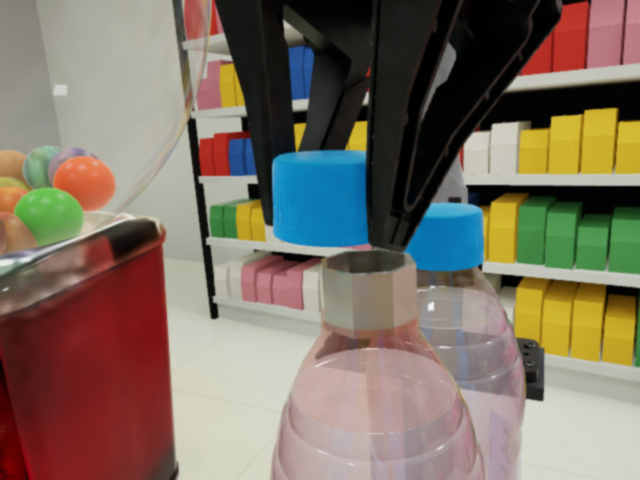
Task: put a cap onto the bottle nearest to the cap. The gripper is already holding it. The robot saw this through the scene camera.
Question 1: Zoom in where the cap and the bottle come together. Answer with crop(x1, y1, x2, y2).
crop(190, 30, 460, 300)
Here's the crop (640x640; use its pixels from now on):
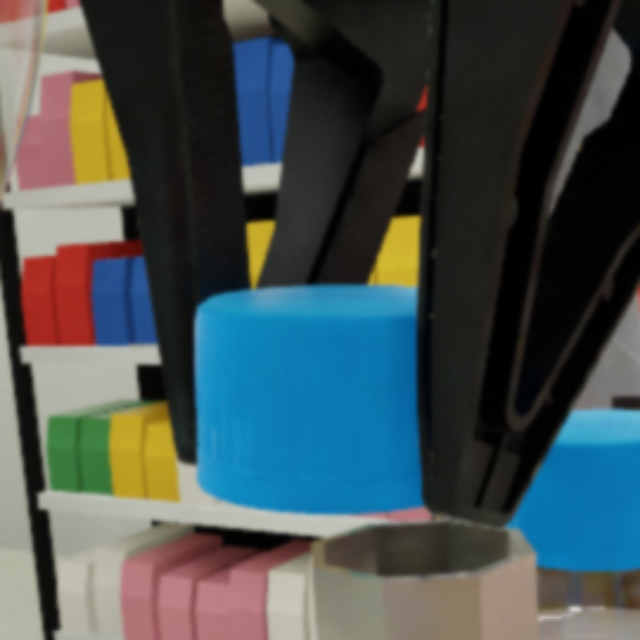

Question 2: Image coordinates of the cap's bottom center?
(338, 474)

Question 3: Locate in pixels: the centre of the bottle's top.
(419, 547)

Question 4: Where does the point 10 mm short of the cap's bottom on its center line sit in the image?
(337, 385)

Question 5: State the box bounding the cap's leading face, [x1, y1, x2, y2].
[197, 443, 480, 514]

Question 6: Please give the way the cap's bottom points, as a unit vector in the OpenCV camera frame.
[0.02, 0.96, 0.27]

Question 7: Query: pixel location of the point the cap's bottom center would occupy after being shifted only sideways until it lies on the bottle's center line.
(416, 474)

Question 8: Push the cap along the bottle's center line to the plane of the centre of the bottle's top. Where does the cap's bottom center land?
(342, 546)

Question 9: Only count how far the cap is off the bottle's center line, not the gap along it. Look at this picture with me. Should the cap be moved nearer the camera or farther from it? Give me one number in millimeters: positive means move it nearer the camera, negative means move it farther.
+1.7 mm

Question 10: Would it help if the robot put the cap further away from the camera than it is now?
No

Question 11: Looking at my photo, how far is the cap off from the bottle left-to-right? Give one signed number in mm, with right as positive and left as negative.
-8.5 mm

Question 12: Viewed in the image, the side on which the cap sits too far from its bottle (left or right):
Left

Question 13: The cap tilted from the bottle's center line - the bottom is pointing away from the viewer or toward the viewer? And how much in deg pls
3 degrees away

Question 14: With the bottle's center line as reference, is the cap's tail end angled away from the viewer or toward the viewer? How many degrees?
3 degrees toward

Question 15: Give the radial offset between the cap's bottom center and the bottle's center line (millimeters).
8.7

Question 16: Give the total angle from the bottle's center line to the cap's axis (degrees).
4
